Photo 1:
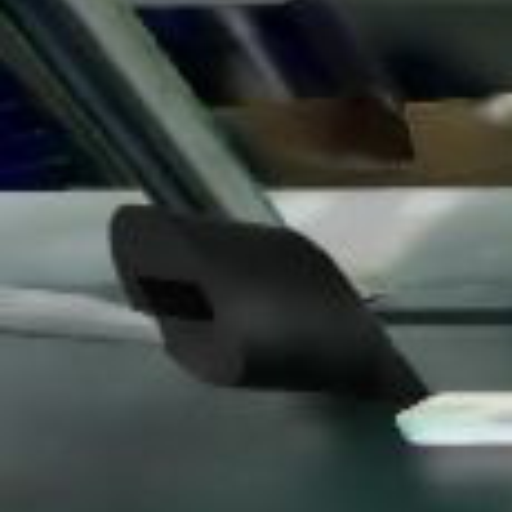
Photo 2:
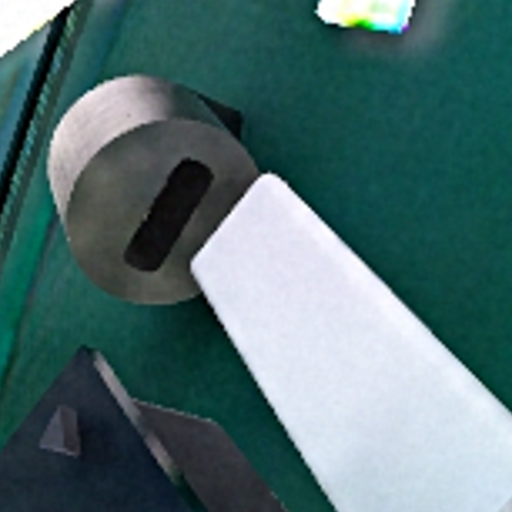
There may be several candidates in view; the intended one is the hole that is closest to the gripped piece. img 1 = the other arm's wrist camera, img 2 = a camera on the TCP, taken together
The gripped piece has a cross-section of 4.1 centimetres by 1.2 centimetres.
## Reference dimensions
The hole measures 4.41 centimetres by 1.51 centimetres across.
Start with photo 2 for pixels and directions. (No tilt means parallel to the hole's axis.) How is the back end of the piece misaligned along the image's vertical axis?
Tilted up
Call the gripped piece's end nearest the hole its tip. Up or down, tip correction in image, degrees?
Up 2°
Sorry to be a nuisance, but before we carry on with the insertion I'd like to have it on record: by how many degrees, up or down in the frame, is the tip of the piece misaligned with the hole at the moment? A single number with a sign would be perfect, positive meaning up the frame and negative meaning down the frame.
-2°
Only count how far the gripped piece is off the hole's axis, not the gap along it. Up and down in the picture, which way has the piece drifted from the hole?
Up
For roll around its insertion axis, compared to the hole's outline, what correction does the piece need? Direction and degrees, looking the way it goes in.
Counterclockwise 8°
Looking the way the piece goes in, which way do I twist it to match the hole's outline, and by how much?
Counterclockwise, 8°
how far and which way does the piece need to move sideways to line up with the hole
16.9 mm left
